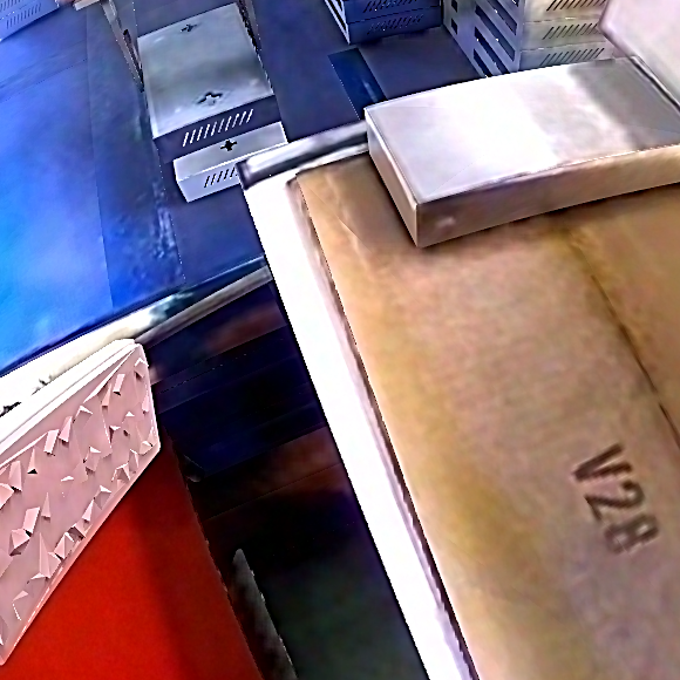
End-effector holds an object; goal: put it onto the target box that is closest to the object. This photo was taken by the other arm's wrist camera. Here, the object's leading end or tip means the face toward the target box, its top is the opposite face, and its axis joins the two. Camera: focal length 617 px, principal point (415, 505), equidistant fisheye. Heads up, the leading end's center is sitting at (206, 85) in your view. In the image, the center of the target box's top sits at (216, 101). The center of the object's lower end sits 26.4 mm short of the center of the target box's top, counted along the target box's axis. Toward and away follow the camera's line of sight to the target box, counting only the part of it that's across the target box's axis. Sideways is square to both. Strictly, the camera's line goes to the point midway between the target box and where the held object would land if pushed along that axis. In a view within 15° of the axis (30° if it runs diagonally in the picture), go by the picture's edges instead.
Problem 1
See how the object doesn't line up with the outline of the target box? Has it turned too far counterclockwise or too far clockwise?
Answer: counterclockwise
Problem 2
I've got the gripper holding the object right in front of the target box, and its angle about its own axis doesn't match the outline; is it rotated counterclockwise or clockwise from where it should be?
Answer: It's rotated 2° counterclockwise from where it should be.
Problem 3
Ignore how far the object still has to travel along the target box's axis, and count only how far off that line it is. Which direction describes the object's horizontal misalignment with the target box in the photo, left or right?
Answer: Left
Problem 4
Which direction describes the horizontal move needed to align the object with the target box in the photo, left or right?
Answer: Right
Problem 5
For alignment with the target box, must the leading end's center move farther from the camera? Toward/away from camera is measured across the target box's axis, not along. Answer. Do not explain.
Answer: yes
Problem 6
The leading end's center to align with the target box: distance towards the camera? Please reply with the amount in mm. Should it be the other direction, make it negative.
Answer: -7
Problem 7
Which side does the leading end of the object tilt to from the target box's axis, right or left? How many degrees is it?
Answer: 1 degree left
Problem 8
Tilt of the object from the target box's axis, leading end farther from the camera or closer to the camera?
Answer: closer
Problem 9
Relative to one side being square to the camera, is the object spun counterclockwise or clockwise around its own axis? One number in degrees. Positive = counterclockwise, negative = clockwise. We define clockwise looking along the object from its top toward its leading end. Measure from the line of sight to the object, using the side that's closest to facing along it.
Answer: -2
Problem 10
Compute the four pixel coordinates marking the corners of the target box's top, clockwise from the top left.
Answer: (158, 71), (252, 38), (288, 142), (176, 182)
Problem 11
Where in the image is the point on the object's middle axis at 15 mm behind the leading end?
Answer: (201, 72)
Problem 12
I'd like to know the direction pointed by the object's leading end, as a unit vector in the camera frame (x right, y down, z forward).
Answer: [0.02, 0.23, 0.97]
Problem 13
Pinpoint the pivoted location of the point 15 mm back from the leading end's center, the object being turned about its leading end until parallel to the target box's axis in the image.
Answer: (201, 72)
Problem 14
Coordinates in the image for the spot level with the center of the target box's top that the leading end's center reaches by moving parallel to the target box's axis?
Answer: (214, 107)
